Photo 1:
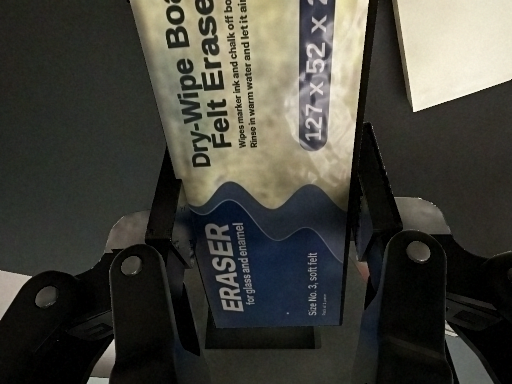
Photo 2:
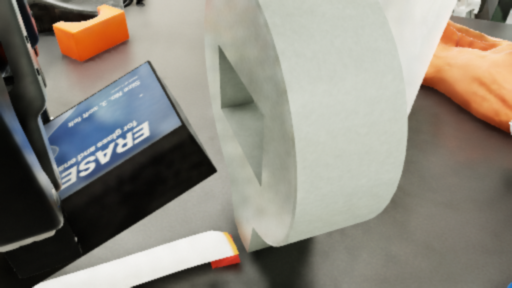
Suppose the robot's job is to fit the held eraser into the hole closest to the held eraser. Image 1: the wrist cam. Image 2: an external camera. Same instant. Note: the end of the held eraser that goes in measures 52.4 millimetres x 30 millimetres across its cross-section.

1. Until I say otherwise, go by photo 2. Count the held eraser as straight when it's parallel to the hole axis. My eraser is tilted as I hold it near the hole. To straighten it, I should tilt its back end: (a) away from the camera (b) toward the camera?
b
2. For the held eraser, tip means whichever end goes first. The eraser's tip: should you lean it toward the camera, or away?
away
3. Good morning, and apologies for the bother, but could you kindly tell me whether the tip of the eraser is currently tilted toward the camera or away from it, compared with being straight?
Toward
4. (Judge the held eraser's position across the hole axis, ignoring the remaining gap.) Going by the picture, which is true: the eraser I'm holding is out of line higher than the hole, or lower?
higher
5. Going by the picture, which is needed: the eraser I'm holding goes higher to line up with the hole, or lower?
lower
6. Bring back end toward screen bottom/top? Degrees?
Toward screen top, 21°
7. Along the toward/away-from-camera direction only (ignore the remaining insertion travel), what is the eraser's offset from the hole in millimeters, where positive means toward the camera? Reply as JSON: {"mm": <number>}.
{"mm": -5.5}
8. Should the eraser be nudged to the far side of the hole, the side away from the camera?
No
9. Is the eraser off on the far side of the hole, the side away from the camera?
Yes
